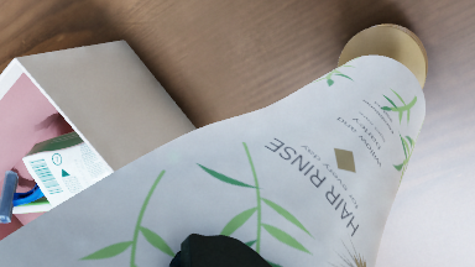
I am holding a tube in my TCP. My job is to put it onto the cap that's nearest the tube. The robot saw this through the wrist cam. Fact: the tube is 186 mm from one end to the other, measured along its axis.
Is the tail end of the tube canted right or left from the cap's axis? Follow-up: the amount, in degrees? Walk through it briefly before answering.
Leading end at x=374, y=106
50 mm back along its center line: x=345, y=143
If it were straight, that would be at x=354, y=133
The difference has a component of 8.8 px left
At about 2.51 px/mm, that's 8.8 / 2.51 = 3.5 mm
Its tail end leans asin(3.5 / 50) = 4° that way, so its leading end points right
Final answer: 4 deg left
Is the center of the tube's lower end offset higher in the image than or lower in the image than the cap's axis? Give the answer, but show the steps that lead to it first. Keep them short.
Leading end at x=374, y=106, cap at x=380, y=73
Gap along the axis ≈ 33.5 mm
Pushed straight on, it lands at x=384, y=93
Its miss has a component of 19.7 px down in the image
Scale that way ≈ 1.9 px/mm
Offset = 19.7 / 1.9 = 10.4 mm
Final answer: Lower
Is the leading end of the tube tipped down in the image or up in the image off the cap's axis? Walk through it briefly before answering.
Leading end at x=374, y=106
50 mm back along its center line: x=345, y=143
If it were straight, that would be at x=354, y=133
The difference has a component of 10.3 px down in the image
At about 2.46 px/mm, that's 10.3 / 2.46 = 4.2 mm
Its tail end leans asin(4.2 / 50) = 5° that way, so its leading end points up in the image
Final answer: Up
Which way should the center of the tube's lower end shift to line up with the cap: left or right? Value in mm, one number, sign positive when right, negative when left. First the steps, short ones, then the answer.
Leading end at x=374, y=106, cap at x=380, y=73
Gap along the axis ≈ 33.5 mm
Pushed straight on, it lands at x=384, y=93
Its miss has a component of 5.0 px right
Scale that way ≈ 1.88 px/mm
Offset = 5.0 / 1.88 = 2.7 mm
Final answer: -2.7
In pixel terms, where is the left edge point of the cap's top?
x=336, y=71
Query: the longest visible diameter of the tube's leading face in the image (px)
102
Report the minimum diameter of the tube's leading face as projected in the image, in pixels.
97
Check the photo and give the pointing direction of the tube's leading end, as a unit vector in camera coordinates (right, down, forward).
[0.35, -0.45, 0.82]
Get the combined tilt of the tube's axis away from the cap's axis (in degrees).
6
